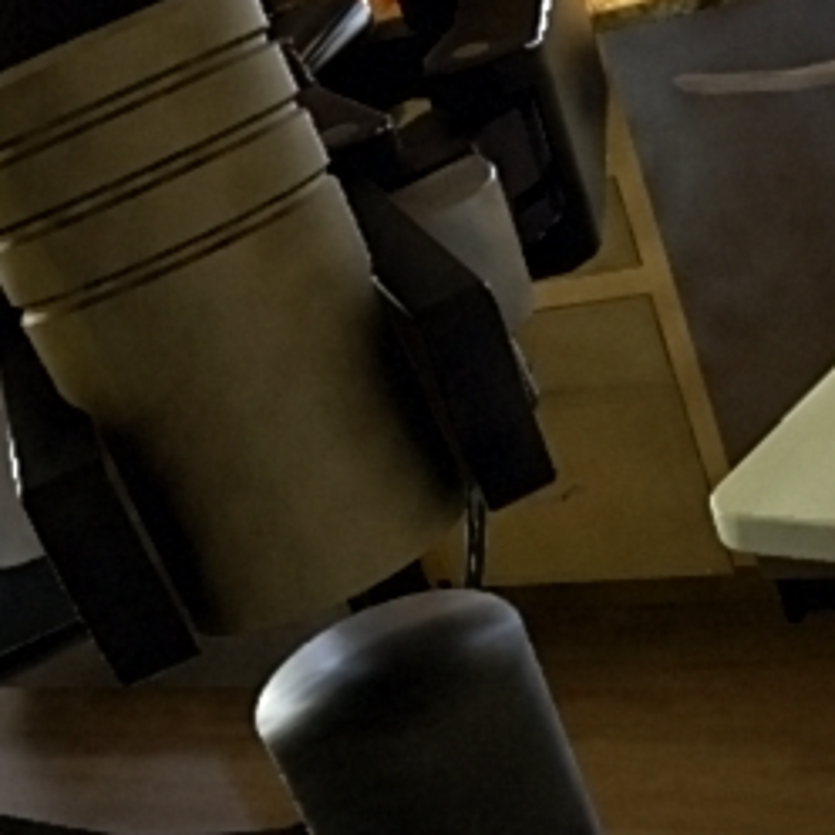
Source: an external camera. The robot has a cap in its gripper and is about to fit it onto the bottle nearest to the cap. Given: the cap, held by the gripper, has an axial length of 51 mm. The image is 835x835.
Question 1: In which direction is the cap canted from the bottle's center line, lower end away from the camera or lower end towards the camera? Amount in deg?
8° towards
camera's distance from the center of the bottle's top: 16.2 cm
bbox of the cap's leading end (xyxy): [187, 480, 470, 638]
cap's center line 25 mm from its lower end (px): (214, 320)
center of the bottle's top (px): (388, 670)
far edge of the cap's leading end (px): (312, 516)
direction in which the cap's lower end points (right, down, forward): [0.39, 0.86, 0.34]
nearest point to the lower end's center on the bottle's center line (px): (335, 549)
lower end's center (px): (328, 555)
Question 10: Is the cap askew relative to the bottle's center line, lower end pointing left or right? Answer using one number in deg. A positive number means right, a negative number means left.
2
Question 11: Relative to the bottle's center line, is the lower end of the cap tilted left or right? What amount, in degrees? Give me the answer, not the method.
2° right
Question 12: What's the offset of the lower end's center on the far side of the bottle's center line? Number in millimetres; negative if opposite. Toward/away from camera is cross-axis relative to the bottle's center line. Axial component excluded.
-0.5
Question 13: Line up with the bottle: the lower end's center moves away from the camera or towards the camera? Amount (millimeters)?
0.5 mm away
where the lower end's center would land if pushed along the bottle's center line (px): (382, 675)
